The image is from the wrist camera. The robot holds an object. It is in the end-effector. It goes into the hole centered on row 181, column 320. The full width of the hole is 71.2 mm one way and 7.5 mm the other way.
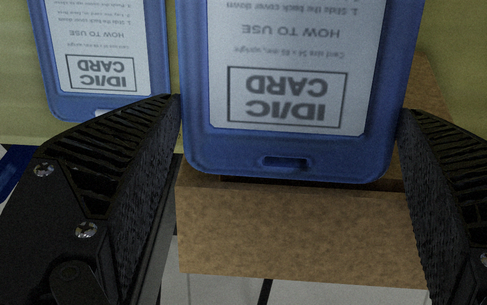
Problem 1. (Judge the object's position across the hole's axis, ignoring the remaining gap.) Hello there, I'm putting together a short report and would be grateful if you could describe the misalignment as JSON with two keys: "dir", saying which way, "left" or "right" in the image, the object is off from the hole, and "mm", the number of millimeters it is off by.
{"dir": "left", "mm": 12.6}
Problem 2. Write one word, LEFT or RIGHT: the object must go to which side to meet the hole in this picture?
RIGHT
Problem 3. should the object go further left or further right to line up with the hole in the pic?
further right
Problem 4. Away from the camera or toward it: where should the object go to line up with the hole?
Away from it
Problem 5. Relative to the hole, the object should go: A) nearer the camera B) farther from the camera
B
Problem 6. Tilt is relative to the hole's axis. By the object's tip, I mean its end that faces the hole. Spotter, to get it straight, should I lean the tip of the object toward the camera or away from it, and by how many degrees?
Toward the camera, 2°
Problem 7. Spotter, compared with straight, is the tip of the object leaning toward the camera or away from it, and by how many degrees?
Away from the camera, 2°
